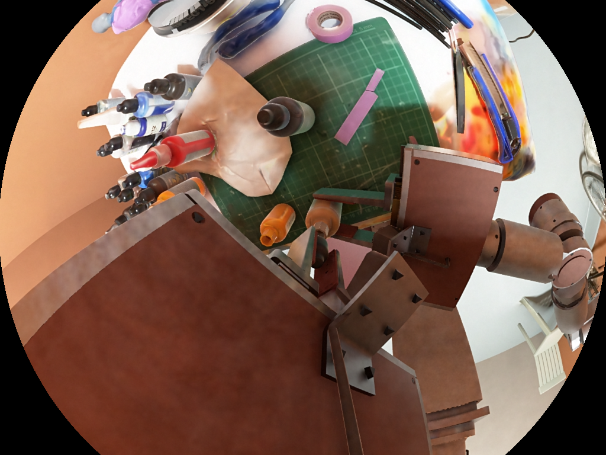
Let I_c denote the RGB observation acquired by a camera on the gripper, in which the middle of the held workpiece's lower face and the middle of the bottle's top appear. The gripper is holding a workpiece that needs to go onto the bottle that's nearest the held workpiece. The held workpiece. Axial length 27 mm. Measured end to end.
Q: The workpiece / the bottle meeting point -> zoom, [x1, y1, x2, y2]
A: [260, 200, 360, 300]
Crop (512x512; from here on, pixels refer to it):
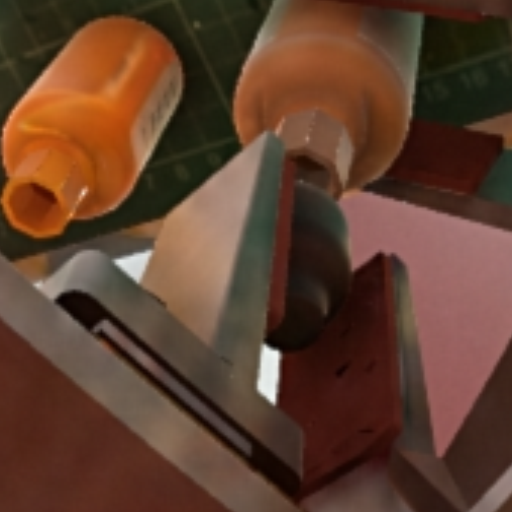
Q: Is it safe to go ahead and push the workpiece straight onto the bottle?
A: Not yet. Tilt the workpiece's rear end 7 degrees to the left and 10 degrees away from the viewer, pivoting on its leading end. Then push it straight on.
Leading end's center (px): x=287, y=235
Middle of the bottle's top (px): x=300, y=185
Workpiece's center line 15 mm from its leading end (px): x=287, y=280
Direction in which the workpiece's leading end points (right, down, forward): [0.05, -0.36, 0.93]
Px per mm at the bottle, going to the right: 5.9
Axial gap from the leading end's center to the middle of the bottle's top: 15.8 mm
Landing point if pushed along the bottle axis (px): x=301, y=183
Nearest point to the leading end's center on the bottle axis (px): x=286, y=236
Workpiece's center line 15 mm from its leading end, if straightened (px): x=271, y=291
